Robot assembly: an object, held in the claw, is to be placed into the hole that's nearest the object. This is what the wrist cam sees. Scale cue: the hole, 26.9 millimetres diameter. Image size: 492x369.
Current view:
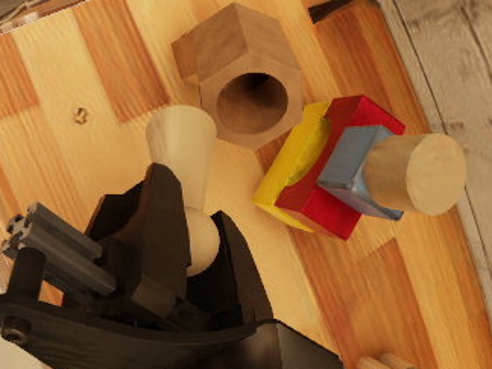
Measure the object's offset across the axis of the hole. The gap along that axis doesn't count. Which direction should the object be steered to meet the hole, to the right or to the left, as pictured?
It should be steered to the right.

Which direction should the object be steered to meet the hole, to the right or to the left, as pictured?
It should be steered to the right.

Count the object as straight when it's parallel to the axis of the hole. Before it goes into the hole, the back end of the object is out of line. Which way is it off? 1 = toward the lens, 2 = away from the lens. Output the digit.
2
